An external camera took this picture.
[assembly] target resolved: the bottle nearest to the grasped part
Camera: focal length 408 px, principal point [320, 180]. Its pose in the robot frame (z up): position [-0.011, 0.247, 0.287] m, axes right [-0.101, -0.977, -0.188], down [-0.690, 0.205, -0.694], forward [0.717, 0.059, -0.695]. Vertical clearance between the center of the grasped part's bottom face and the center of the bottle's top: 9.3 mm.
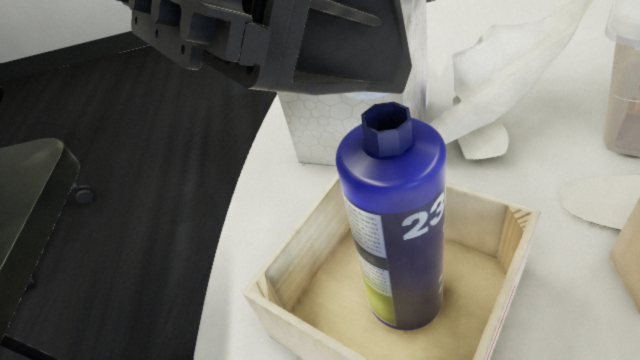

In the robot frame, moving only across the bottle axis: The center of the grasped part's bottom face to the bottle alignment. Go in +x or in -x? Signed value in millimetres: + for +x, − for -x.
-14
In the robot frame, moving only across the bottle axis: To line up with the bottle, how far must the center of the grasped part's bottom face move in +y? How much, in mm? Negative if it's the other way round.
-2
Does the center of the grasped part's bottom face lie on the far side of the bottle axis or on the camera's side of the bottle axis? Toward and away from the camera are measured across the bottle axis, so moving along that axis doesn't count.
Far side
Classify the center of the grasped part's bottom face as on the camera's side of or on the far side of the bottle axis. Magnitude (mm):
14 mm to the far side
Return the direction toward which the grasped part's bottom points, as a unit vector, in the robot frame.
[-0.04, -0.03, -1.00]
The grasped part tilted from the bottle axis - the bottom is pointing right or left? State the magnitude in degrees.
2° right
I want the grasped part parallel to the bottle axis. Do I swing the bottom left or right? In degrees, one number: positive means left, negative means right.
+2
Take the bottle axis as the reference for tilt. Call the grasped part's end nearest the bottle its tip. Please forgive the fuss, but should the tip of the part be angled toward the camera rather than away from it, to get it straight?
No
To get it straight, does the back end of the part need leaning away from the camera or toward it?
Toward the camera
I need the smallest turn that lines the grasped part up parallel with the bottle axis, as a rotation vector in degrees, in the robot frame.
[2, -2, 0]
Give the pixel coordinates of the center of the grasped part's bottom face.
[371, 81]
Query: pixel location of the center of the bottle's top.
[385, 116]
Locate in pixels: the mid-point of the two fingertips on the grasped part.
[380, 68]
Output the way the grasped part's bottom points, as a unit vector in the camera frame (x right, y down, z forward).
[0.23, 0.71, 0.66]
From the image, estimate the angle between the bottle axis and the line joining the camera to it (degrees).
53
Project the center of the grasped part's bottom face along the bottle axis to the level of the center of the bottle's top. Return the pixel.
[373, 99]
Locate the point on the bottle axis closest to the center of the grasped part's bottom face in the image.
[383, 98]
